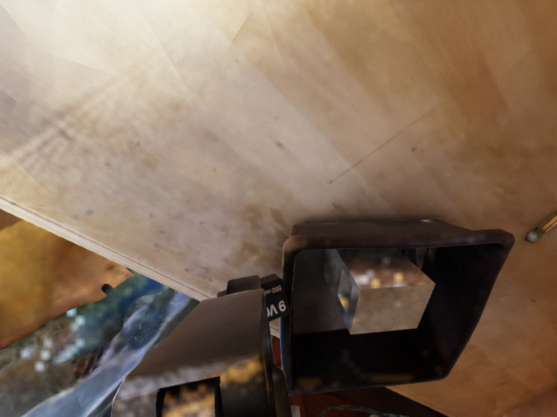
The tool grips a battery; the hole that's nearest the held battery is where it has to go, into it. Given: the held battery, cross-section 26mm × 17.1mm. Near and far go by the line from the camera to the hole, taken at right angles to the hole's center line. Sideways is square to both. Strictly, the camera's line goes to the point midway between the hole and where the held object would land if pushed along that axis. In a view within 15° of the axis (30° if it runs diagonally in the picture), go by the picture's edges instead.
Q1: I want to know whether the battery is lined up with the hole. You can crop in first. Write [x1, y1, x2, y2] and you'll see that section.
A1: [250, 210, 390, 350]
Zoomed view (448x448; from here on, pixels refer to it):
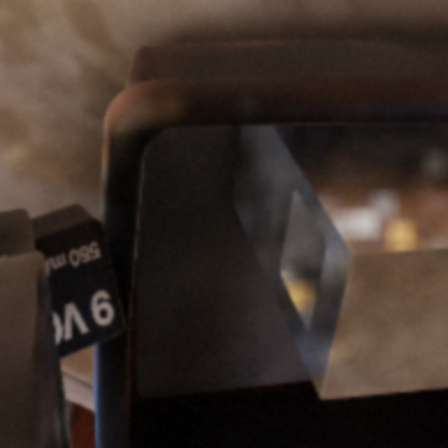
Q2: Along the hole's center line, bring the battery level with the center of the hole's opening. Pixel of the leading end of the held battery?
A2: (296, 249)
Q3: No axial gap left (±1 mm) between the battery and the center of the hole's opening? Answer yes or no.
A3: No
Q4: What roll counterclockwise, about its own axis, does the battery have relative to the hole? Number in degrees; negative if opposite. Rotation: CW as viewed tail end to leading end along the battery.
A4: 24
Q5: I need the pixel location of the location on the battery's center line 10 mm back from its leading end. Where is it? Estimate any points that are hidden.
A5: (63, 278)
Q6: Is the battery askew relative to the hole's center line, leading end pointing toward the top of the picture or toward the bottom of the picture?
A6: Up
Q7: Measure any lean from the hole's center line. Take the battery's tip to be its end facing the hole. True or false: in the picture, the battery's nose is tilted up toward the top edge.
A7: True
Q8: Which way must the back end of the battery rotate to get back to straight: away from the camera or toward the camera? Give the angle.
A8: Away from the camera, 7°
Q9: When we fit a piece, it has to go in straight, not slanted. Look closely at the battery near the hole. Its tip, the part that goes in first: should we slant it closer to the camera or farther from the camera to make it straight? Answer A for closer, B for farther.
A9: A
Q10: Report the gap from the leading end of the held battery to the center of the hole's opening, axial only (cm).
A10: 4.61 cm
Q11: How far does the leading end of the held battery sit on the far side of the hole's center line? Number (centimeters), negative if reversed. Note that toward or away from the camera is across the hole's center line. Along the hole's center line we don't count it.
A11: 0.18
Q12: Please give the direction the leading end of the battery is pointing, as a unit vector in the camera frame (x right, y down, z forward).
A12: [0.93, -0.22, 0.31]
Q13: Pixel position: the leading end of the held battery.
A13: (103, 263)
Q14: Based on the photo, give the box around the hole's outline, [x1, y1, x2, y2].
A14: [279, 186, 327, 333]
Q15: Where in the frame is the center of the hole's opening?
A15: (301, 258)
